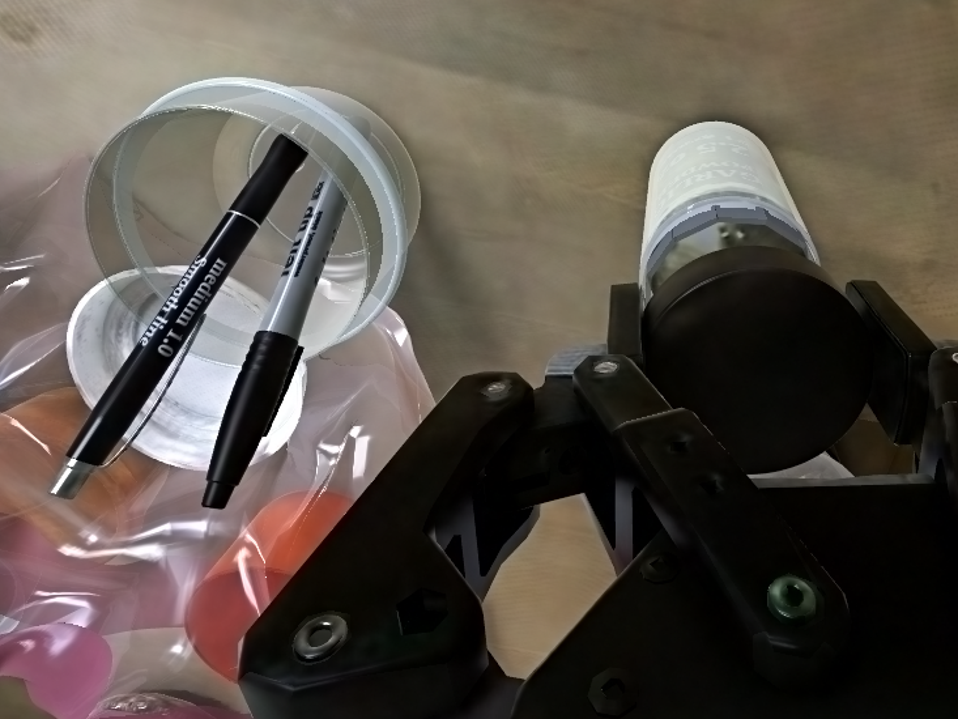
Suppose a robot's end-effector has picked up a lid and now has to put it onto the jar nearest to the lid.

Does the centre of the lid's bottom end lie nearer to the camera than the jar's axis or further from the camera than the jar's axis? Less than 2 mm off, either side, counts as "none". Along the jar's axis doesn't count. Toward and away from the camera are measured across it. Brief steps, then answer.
Leading end at [746, 347], jar at [734, 302]
Gap along the axis ≈ 15.6 mm
Pushed straight on, it lands at [739, 317]
Its miss has a component of 15.3 px further from the camera
Scale that way ≈ 3.54 px/mm
Offset = 15.3 / 3.54 = 4.3 mm
Answer: further

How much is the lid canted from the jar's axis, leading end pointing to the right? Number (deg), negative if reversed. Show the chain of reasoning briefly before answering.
Leading end at [746, 347]
10 mm back along its center line: [754, 369]
If it were straight, that would be at [751, 370]
The difference has a component of 3.1 px to the right
At about 4.58 px/mm, that's 3.1 / 4.58 = 0.7 mm
Its rear end leans asin(0.7 / 10) = 4° that way, so its leading end points to the left
Answer: -4

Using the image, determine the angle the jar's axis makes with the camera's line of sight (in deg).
27°

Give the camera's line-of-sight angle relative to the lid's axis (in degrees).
31°

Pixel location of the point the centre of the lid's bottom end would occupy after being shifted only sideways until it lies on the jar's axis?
[741, 332]
